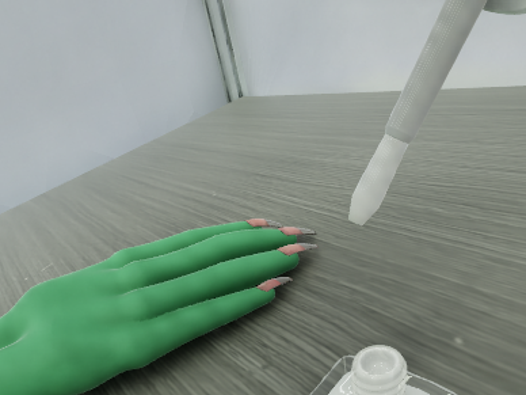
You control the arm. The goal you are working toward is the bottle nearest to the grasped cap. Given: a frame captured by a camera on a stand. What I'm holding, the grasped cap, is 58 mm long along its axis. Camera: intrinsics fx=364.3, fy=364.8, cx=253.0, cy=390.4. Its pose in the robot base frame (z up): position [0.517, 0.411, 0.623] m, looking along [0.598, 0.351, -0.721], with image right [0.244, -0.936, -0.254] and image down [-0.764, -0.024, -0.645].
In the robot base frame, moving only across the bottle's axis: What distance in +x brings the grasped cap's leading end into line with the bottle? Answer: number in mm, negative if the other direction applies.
0.6
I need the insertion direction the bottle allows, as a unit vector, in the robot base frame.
[0.00, 0.00, -1.00]
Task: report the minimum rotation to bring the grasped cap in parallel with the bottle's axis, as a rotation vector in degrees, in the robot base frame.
[-31, -18, 0]
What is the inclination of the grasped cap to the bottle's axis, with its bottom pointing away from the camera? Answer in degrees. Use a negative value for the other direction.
-17
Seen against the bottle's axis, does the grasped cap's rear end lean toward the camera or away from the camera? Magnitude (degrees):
Away, 17°
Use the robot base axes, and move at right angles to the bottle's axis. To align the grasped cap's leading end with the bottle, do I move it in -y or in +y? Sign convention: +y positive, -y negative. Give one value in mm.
-3.1
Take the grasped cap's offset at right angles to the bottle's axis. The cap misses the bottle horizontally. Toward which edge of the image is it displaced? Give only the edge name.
left
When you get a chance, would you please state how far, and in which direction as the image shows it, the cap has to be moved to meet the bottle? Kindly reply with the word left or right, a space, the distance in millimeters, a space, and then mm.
right 3.1 mm
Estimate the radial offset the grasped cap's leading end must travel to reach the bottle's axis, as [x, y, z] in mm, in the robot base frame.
[0.6, -3.1, 0.0]
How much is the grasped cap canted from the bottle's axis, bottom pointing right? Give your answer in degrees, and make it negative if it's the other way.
-32
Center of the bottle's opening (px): [377, 360]
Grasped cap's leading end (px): [355, 222]
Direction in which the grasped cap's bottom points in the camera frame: [-0.34, 0.74, 0.59]
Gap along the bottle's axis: 31.3 mm
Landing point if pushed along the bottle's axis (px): [362, 362]
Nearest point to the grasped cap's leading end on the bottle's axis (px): [376, 217]
